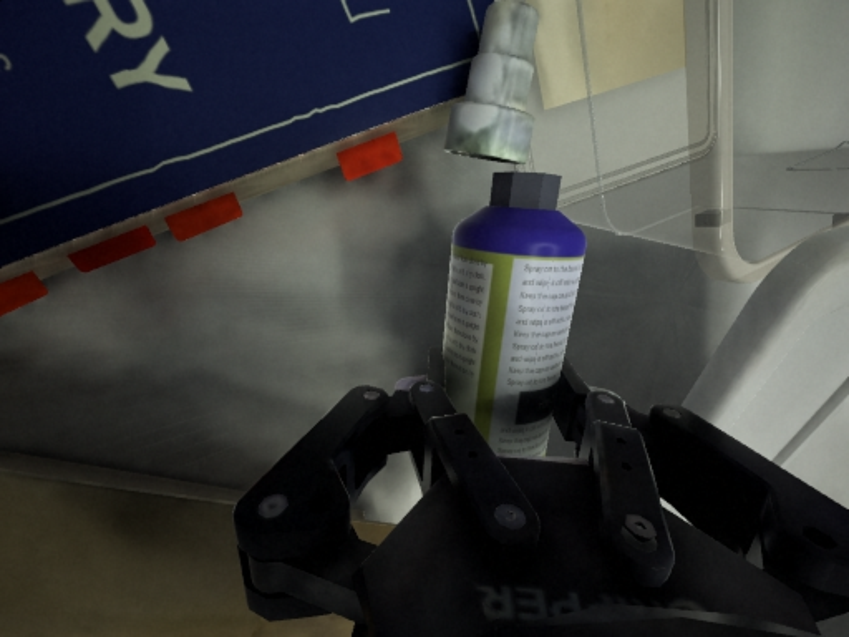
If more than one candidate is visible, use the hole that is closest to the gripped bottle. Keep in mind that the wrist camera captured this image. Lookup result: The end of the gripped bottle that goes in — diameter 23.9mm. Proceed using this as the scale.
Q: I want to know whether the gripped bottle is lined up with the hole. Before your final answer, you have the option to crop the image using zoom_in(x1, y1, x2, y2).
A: zoom_in(360, 100, 670, 410)
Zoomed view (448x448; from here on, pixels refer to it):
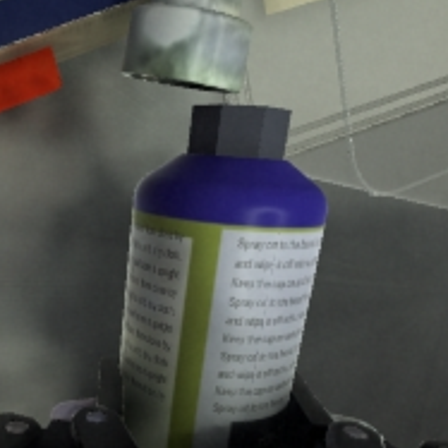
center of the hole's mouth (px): (179, 83)
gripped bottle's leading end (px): (240, 109)
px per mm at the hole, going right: 3.9
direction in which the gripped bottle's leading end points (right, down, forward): [0.06, -0.95, -0.31]
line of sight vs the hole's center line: 87°
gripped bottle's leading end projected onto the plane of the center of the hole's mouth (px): (243, 93)
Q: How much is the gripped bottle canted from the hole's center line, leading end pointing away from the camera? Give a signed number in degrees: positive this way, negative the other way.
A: 4
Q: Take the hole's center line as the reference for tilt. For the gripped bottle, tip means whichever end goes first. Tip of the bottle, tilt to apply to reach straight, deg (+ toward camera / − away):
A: 4°
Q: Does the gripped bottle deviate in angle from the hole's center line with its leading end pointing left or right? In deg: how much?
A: left, 6°
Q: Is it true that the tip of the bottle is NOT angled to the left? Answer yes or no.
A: no
